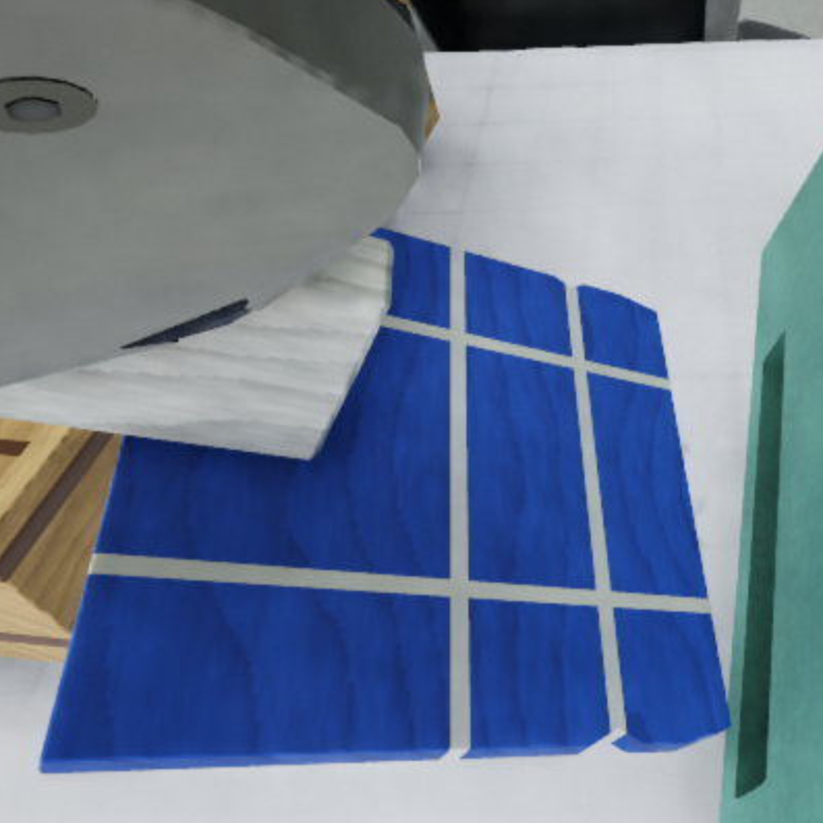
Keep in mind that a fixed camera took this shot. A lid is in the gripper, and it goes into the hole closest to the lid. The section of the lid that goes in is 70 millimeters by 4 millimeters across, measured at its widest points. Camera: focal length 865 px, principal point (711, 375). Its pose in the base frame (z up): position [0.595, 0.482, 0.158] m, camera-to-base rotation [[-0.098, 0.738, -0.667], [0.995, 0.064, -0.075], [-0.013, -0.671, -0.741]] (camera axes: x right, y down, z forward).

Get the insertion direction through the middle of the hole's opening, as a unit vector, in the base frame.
[-0.01, 0.92, -0.39]
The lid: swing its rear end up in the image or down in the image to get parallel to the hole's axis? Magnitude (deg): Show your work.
Leading end at (683, 493)
50 mm back along its center line: (313, 437)
If it were straight, that would be at (330, 385)
The difference has a component of 52.0 px down in the image
At about 8.26 px/mm, that's 52.0 / 8.26 = 6.3 mm
Its rear end leans asin(6.3 / 50) = 7° that way, so its leading end points up in the image
So: 7° up
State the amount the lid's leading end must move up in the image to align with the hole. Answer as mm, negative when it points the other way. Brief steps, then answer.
Leading end at (683, 493), hole at (764, 525)
Gap along the axis ≈ 13.9 mm
Pushed straight in, it lands at (769, 519)
Its miss has a component of 6.9 px up in the image
Scale that way ≈ 6.77 px/mm
Offset = 6.9 / 6.77 = 1.0 mm
So: -1.0
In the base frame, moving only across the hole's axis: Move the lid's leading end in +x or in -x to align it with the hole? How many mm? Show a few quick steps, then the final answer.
Move down in the image ≈ 1.0 mm, along [0.82, -0.22, -0.53]
Move away from the camera ≈ 1.7 mm, along [-0.57, -0.33, -0.75]
x: 1.0 × 0.82 + 1.7 × -0.57 = -0.1 mm
So: 0.1 mm -x
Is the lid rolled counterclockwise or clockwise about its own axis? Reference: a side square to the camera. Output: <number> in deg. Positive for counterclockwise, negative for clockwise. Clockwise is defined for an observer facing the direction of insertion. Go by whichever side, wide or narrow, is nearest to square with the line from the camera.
33
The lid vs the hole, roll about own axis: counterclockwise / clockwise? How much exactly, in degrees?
1° counterclockwise
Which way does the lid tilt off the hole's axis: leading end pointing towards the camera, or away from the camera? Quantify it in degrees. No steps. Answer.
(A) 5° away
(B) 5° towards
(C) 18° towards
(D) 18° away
D
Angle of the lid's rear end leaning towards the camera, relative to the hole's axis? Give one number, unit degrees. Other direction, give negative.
18
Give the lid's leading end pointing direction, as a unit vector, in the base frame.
[-0.28, 0.80, -0.53]
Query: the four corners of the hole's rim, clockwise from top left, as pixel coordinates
(785, 328), (766, 781), (734, 801), (763, 360)
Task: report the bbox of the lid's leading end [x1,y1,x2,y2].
[646, 309, 734, 739]
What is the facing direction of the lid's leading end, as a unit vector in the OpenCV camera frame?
[0.83, 0.20, 0.52]
